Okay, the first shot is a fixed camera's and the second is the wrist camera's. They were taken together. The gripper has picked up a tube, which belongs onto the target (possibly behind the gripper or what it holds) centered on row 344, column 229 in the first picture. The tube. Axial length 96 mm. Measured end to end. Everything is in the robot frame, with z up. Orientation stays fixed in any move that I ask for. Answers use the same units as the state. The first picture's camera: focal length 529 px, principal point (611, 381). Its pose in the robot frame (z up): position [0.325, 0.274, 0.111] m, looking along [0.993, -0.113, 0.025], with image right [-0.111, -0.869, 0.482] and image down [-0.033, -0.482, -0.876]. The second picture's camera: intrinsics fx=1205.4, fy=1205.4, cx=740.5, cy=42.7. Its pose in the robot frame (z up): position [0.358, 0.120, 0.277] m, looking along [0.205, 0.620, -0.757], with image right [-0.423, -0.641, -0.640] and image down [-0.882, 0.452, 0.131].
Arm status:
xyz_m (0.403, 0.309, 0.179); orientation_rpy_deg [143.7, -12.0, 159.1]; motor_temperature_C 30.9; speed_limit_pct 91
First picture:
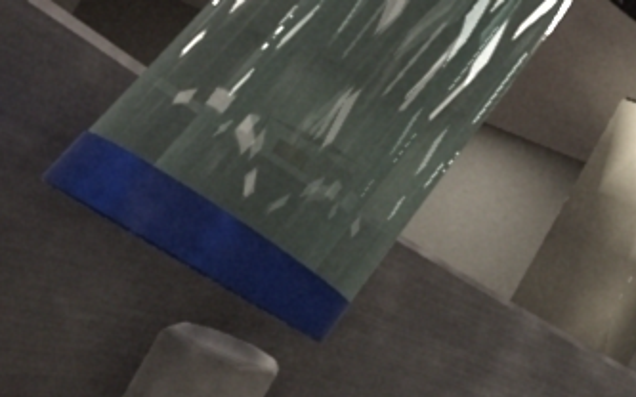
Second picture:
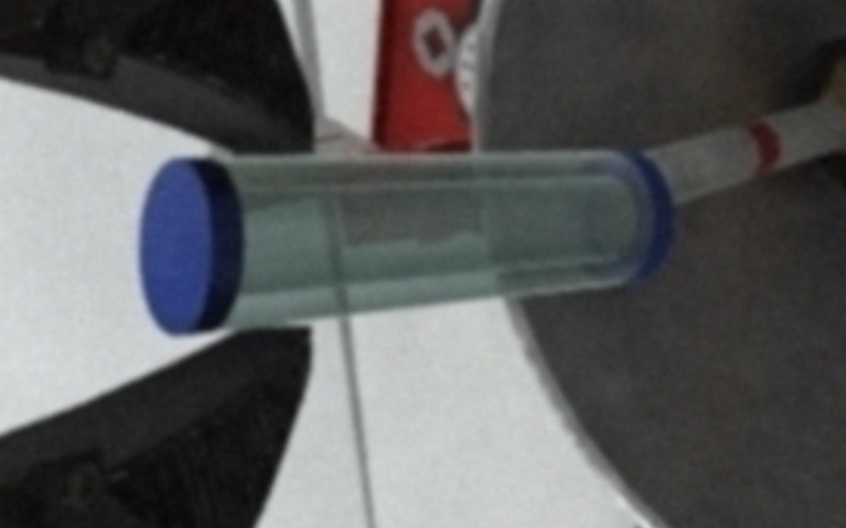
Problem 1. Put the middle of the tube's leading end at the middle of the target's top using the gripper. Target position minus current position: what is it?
(0.005, -0.004, -0.007)
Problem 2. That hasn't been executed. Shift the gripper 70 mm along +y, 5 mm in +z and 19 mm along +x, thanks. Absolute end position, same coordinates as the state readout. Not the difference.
(0.422, 0.379, 0.184)
